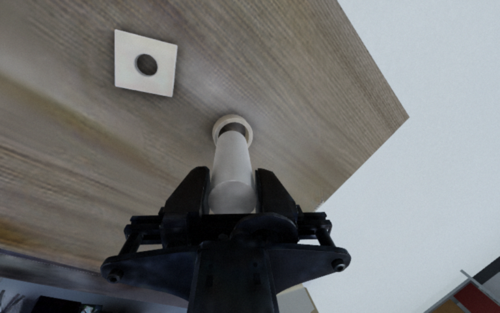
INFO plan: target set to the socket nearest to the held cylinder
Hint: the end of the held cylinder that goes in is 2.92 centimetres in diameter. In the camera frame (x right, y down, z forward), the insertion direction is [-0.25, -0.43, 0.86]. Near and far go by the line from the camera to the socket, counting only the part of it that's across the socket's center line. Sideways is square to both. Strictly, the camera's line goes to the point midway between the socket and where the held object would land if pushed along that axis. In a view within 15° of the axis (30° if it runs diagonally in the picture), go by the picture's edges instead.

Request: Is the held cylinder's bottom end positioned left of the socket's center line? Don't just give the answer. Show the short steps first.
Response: Leading end at (231, 144), socket at (233, 137)
Gap along the axis ≈ 13.5 mm
Pushed straight in, it lands at (229, 139)
Its miss has a component of 4.9 px left
Scale that way ≈ 0.97 px/mm
Offset = 4.9 / 0.97 = 5.1 mm
=> Yes

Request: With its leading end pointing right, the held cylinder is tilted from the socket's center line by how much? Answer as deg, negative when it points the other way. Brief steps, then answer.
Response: Leading end at (231, 144)
50 mm back along its center line: (232, 169)
If it were straight, that would be at (243, 170)
The difference has a component of 10.0 px left
At about 1.31 px/mm, that's 10.0 / 1.31 = 7.6 mm
Its rear end leans asin(7.6 / 50) = 9° that way, so its leading end points right
=> 9

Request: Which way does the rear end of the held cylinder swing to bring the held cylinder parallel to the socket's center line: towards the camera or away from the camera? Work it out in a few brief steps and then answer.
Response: Leading end at (231, 144)
50 mm back along its center line: (232, 169)
If it were straight, that would be at (243, 170)
The difference has a component of 5.1 px towards the camera
At about 1.11 px/mm, that's 5.1 / 1.11 = 4.6 mm
Its rear end leans asin(4.6 / 50) = 5° that way, so its leading end points away from the camera
=> Away

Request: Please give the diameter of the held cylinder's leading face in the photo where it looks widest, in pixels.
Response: 30

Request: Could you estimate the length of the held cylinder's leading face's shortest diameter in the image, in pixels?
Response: 28

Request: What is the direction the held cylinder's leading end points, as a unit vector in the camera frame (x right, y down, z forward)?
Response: [-0.08, -0.42, 0.90]

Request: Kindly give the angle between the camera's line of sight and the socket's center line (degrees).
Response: 24

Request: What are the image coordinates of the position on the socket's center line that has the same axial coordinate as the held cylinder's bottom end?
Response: (236, 142)
